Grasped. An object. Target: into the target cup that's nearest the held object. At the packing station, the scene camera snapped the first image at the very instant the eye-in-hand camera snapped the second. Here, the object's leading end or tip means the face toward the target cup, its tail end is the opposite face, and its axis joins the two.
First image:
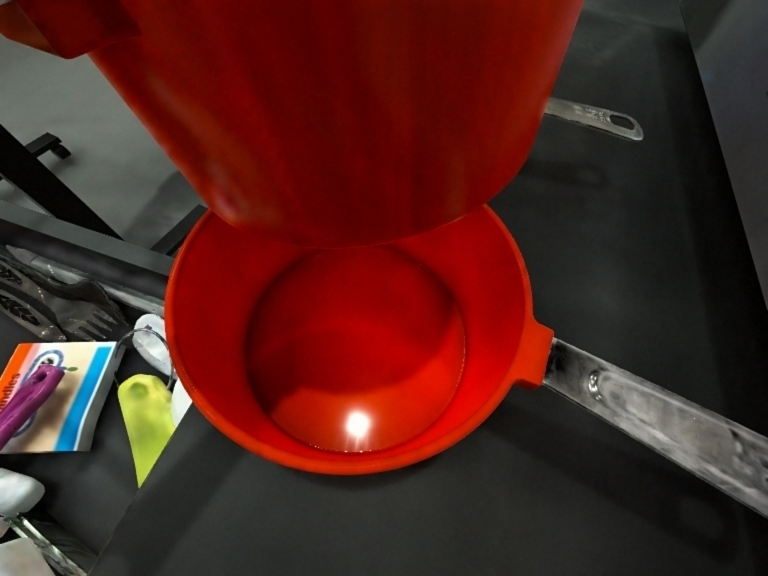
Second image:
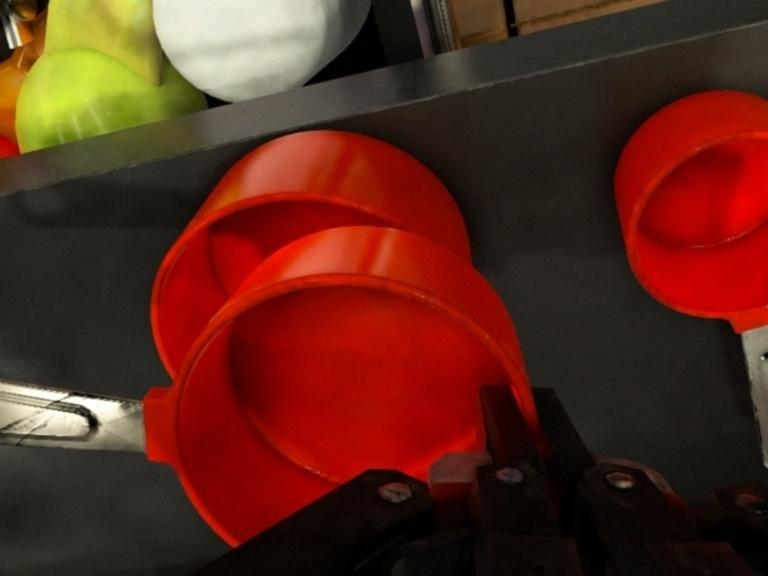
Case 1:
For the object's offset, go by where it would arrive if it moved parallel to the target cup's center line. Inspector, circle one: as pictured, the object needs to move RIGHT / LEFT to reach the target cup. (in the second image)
Left
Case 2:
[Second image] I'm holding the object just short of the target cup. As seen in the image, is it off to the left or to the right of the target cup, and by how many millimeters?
To the right, 15 mm
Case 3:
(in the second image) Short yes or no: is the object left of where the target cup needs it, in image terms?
No
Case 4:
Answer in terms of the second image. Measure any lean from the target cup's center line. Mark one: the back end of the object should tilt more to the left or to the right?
right
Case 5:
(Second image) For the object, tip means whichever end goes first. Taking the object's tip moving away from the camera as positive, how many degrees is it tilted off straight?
10°
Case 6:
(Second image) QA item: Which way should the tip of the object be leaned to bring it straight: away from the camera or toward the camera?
The tip should be leaned 10° toward the camera.
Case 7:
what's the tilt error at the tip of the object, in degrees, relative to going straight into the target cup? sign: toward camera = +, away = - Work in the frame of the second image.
-10°
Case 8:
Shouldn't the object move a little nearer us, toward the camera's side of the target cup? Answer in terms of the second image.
No
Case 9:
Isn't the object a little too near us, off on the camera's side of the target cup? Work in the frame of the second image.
Yes
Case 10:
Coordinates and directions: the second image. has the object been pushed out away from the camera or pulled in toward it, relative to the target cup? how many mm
pulled in toward the camera, 15 mm
